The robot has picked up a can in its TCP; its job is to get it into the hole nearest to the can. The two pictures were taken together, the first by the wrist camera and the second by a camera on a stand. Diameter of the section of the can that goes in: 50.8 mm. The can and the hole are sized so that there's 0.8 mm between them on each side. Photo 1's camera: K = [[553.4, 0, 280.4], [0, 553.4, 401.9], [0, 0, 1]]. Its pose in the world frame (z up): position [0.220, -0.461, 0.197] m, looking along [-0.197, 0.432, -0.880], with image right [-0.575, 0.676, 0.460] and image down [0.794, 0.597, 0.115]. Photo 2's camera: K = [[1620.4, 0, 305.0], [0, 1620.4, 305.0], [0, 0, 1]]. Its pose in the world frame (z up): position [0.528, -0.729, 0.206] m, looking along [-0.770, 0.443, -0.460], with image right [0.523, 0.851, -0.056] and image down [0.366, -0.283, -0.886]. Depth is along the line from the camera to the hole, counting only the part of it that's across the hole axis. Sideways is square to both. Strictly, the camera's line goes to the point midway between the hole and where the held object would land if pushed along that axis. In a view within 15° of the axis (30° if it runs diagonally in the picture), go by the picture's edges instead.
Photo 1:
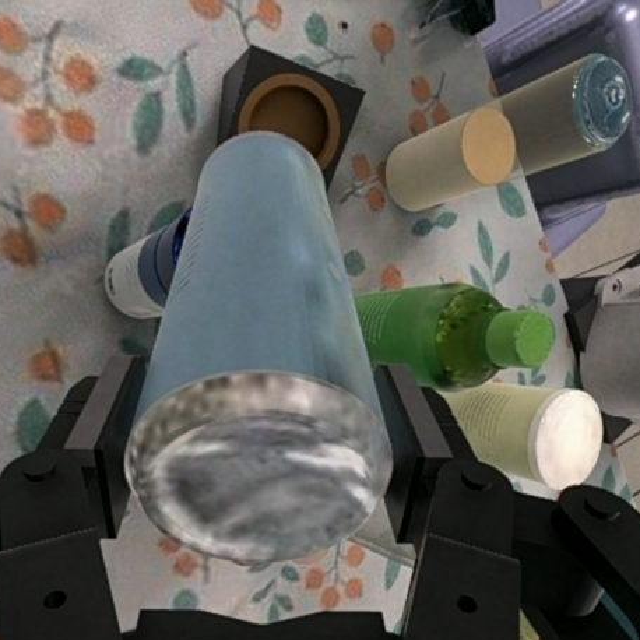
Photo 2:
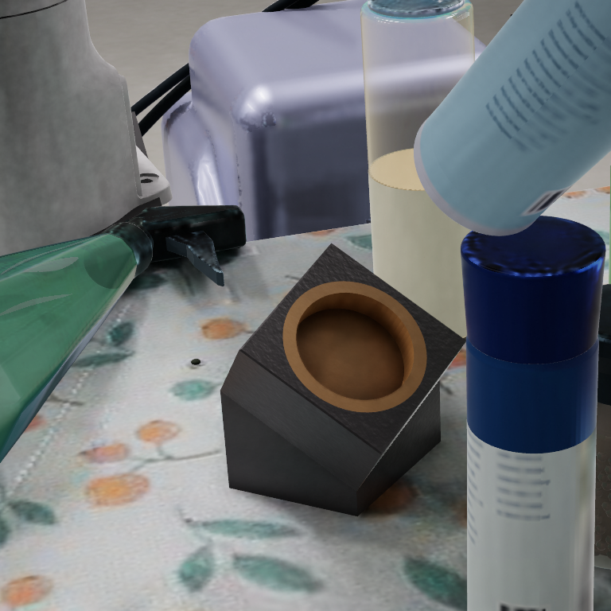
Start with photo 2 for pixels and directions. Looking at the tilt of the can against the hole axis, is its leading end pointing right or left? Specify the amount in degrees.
8° left
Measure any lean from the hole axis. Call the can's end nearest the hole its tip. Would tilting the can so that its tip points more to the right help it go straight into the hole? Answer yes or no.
yes
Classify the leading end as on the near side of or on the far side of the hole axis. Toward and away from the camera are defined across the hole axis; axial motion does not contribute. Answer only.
Near side
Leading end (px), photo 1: (261, 198)
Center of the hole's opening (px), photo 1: (288, 132)
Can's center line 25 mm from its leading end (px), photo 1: (261, 225)
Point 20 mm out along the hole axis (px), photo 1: (290, 137)
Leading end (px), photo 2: (479, 171)
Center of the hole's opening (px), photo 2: (355, 345)
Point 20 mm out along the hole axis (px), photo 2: (369, 322)
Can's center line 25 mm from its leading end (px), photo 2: (515, 132)
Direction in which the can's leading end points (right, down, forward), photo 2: [-0.39, 0.44, 0.81]
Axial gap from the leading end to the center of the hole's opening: 155.4 mm
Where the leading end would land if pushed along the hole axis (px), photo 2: (351, 383)
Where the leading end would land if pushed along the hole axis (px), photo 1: (259, 137)
